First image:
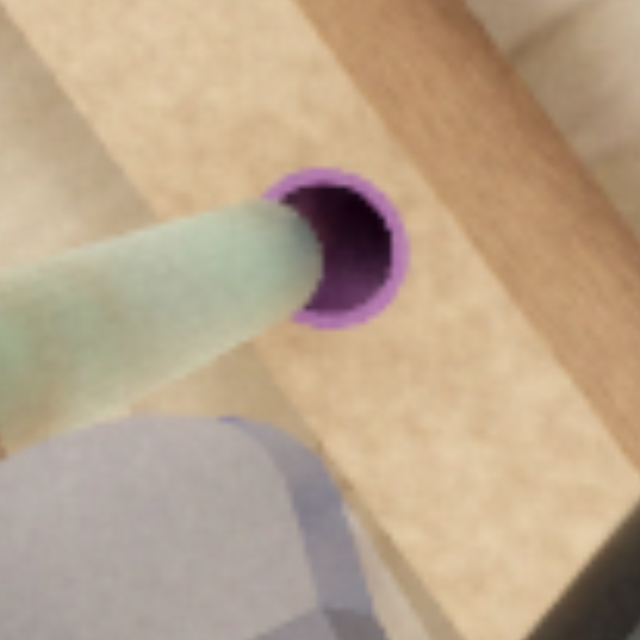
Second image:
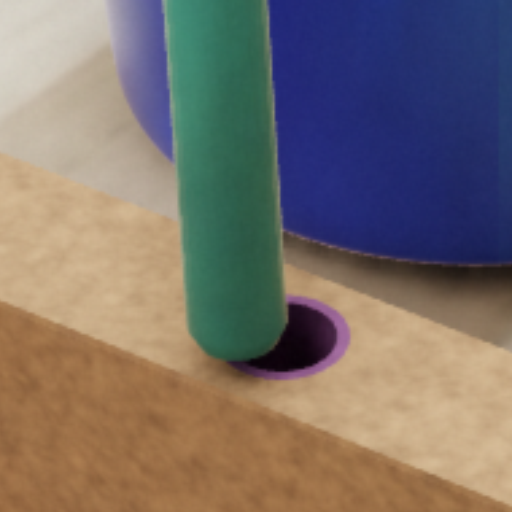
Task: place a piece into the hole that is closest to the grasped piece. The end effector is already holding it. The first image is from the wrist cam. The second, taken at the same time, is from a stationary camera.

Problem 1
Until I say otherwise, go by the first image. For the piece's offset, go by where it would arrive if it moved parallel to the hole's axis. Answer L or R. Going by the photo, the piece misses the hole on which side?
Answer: L

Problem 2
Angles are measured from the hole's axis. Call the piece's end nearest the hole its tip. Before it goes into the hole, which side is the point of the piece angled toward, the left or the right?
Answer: It's angled toward the left.

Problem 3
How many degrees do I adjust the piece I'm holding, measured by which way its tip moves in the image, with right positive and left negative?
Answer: 2°

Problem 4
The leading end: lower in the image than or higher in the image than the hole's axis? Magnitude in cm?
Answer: 0.1 cm lower

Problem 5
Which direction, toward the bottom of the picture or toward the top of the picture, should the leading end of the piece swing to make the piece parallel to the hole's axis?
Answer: Up

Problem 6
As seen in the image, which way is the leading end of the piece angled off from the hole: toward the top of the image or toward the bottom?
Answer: bottom
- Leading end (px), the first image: x=263, y=260
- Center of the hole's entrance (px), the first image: x=326, y=248
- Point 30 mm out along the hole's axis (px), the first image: x=241, y=389
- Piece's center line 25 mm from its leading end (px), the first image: x=204, y=283
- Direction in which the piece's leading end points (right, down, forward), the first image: [0.22, 0.05, 0.97]
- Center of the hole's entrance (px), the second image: x=282, y=337
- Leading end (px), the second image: x=238, y=343
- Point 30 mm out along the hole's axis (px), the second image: x=272, y=4
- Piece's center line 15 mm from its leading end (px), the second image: x=225, y=157
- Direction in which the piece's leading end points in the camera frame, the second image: [0.06, 0.89, 0.45]
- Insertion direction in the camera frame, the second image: [0.02, 0.79, 0.62]
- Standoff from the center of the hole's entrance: 0.1 cm
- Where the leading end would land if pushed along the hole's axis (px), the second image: x=238, y=353
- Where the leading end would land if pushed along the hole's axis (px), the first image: x=266, y=256

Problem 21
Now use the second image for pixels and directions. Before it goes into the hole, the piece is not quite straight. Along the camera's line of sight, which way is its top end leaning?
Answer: Away from the camera

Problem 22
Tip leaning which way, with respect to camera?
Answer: Toward the camera.
